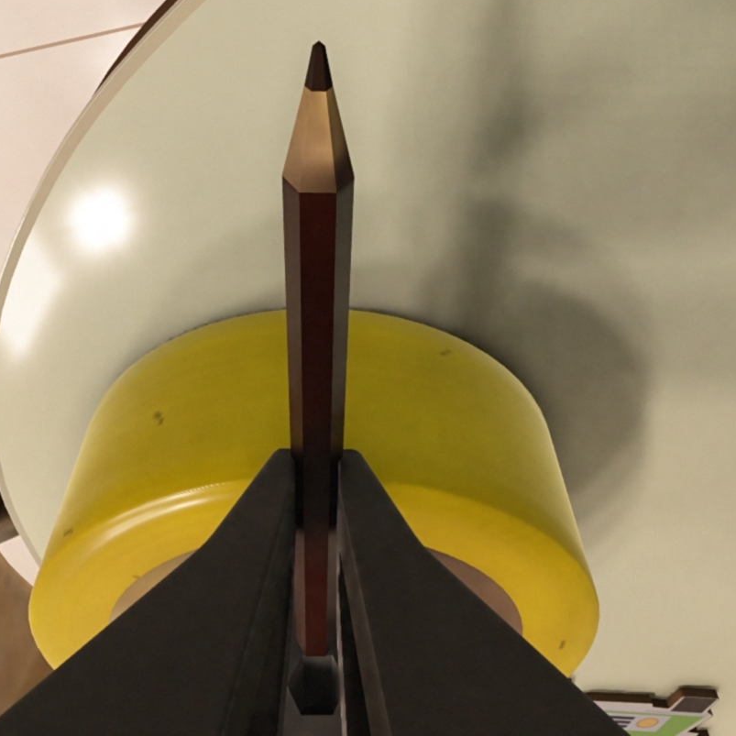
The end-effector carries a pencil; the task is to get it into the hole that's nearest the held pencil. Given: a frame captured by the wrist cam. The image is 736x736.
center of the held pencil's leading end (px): [315, 639]
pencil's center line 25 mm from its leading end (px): [316, 572]
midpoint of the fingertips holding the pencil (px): [317, 480]
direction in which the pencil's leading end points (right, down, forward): [-0.03, 0.78, 0.62]
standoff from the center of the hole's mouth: 8 mm
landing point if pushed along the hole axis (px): [316, 658]
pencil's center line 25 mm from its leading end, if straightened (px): [314, 570]

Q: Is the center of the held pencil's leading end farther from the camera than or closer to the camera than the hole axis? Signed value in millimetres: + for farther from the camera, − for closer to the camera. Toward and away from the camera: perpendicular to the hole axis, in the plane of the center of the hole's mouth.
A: 5

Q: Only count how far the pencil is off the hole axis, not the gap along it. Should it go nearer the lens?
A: Yes

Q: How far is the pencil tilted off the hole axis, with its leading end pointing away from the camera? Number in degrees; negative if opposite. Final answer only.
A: 1

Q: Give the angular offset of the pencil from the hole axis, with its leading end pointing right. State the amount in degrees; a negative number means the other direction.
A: -1
